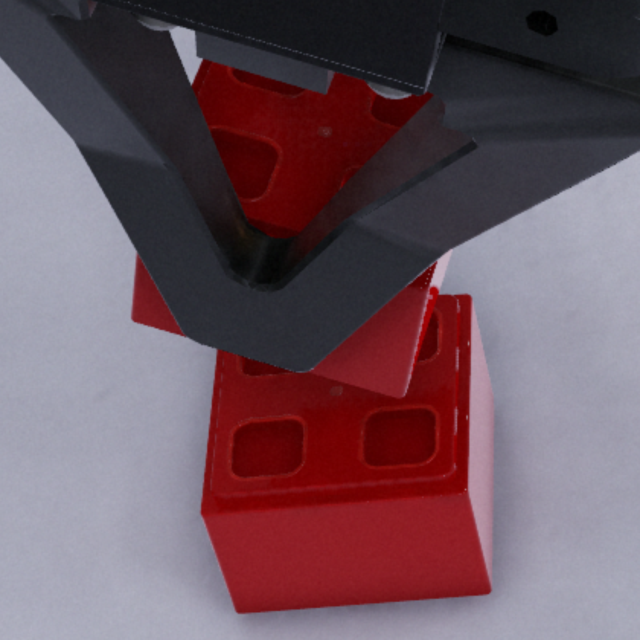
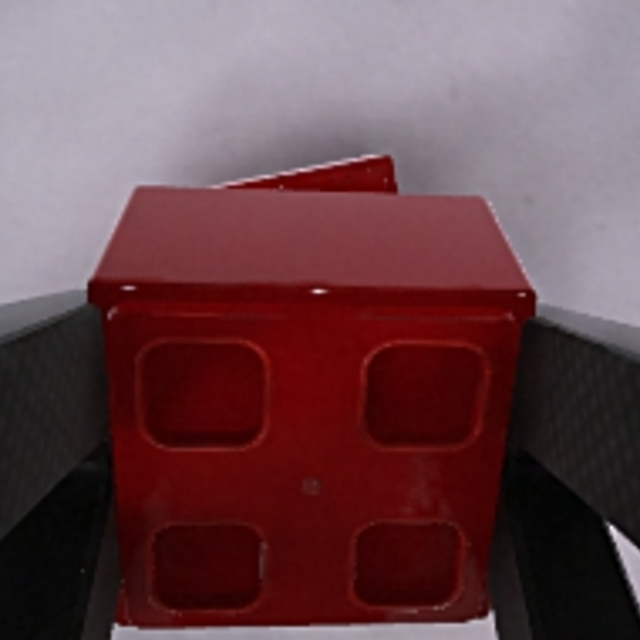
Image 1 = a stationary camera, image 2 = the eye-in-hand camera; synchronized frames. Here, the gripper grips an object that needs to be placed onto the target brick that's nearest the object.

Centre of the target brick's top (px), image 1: (336, 390)
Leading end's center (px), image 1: (304, 256)
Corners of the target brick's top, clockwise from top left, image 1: (225, 311), (459, 290), (454, 475), (207, 496)
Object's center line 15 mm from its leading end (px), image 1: (318, 168)
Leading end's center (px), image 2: (308, 346)
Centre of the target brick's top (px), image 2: (288, 311)
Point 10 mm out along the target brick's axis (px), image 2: (288, 327)
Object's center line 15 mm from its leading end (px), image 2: (310, 439)
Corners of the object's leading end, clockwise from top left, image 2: (131, 184), (488, 196), (455, 479), (147, 480)
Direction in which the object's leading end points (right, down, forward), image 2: [-0.09, -0.43, 0.90]
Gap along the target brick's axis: 21 mm
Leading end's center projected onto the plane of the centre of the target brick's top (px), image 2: (304, 310)
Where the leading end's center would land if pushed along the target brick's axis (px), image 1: (338, 378)
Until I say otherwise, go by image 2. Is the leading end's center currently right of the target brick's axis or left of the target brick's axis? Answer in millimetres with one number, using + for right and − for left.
2
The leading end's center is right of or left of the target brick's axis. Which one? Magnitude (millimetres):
2 mm right
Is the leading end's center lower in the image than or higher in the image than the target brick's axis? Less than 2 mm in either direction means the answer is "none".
none
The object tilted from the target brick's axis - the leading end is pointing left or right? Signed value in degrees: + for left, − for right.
-1
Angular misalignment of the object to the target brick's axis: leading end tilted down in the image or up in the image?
Up
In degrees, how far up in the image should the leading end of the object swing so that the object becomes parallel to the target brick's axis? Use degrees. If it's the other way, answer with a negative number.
-18
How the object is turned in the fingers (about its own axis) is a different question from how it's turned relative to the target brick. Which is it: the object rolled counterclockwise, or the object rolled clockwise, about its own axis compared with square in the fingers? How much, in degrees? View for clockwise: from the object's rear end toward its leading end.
0 deg
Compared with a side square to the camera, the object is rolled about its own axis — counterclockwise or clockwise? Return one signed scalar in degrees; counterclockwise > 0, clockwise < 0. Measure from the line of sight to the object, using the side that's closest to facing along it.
-3
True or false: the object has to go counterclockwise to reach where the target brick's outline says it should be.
True.
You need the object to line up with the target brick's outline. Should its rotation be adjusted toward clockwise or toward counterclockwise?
It should be adjusted toward counterclockwise.
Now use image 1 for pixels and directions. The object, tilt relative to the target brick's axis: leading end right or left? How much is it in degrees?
16 deg left
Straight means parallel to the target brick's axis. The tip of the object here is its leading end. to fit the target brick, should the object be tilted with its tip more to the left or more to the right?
right
